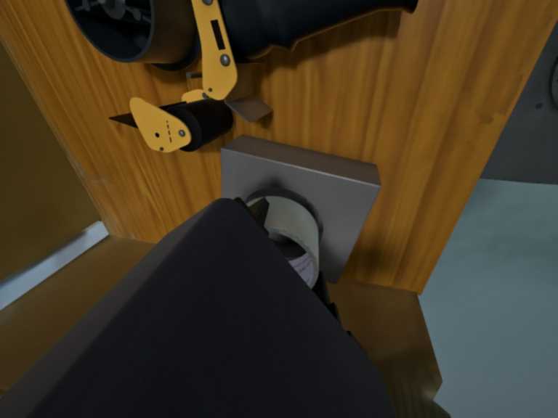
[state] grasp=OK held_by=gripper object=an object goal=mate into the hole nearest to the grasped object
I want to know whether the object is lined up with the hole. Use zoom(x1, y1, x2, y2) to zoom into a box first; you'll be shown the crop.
zoom(220, 150, 360, 290)
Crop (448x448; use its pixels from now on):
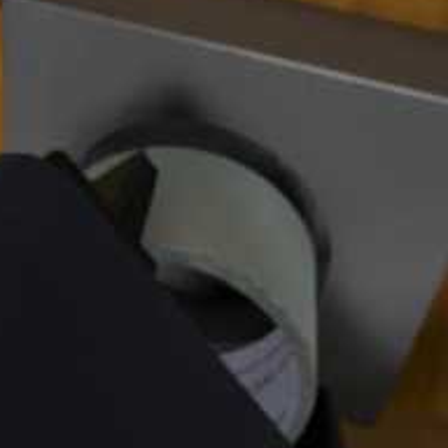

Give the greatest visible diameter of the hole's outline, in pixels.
277 px

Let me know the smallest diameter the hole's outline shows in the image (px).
211 px

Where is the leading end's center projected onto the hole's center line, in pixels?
(180, 264)

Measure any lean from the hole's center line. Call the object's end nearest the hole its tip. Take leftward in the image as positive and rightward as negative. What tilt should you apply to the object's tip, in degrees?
-6°

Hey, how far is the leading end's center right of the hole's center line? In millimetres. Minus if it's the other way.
-0.6

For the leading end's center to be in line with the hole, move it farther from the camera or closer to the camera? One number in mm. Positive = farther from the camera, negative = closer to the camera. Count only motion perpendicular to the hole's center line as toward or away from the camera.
-0.8

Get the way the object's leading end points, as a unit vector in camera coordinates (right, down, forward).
[0.15, -0.50, 0.85]

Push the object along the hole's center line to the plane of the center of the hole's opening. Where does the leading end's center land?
(188, 243)

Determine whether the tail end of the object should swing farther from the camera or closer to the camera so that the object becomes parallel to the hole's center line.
farther

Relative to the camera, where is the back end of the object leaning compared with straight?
Toward the camera

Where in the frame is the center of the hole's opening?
(191, 242)
